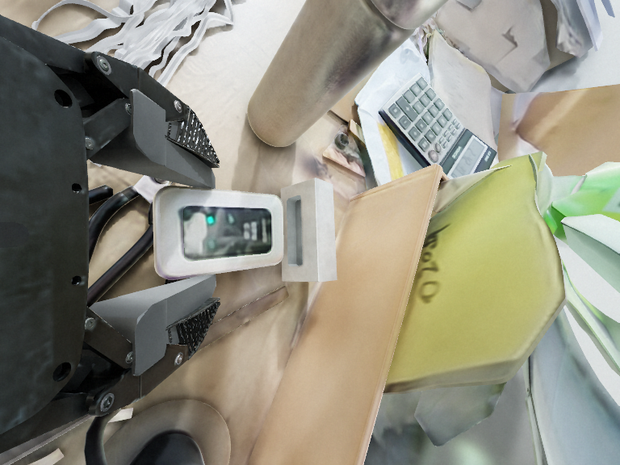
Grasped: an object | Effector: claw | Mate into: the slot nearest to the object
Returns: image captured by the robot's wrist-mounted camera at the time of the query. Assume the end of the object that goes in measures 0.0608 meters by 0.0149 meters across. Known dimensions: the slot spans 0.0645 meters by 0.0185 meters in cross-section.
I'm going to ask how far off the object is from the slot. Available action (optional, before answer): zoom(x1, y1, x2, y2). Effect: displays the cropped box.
zoom(110, 130, 320, 340)
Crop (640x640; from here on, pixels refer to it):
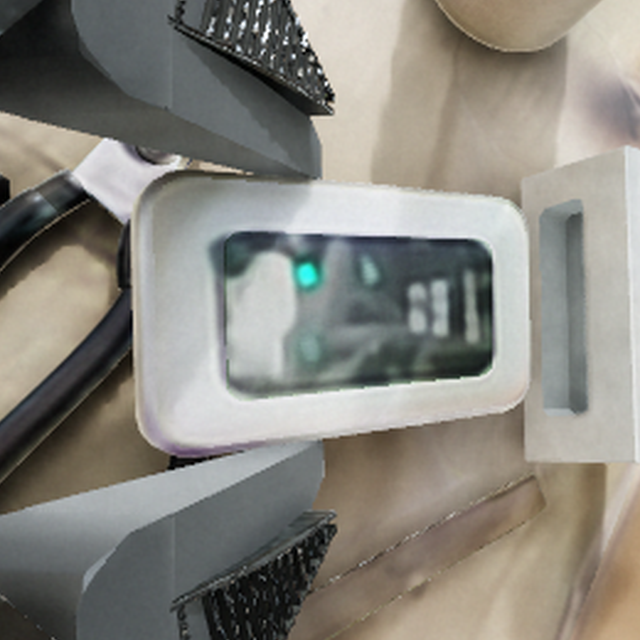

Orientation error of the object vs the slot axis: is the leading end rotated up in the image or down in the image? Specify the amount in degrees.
up, 7°

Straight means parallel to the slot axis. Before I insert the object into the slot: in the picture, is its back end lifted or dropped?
Dropped

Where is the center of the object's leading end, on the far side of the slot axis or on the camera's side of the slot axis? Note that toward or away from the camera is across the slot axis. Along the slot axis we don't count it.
far side

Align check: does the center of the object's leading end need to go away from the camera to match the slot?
no

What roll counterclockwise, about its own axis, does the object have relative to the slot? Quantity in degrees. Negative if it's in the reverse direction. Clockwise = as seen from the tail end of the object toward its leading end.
-7

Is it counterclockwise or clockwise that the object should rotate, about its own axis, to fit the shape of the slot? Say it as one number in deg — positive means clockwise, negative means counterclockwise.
-7

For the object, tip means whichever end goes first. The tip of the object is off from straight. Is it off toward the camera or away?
toward

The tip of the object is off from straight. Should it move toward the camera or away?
away

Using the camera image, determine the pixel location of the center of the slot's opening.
(562, 307)

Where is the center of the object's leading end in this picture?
(519, 303)

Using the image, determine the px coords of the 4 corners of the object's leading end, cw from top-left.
(503, 220), (530, 215), (534, 390), (507, 386)

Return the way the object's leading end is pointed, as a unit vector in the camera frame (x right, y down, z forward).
[0.75, -0.03, 0.66]

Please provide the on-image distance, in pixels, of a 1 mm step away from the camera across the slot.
2.4

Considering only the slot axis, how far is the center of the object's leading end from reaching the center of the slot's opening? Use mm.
10.5 mm

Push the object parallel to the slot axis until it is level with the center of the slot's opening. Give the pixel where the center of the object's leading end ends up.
(544, 307)
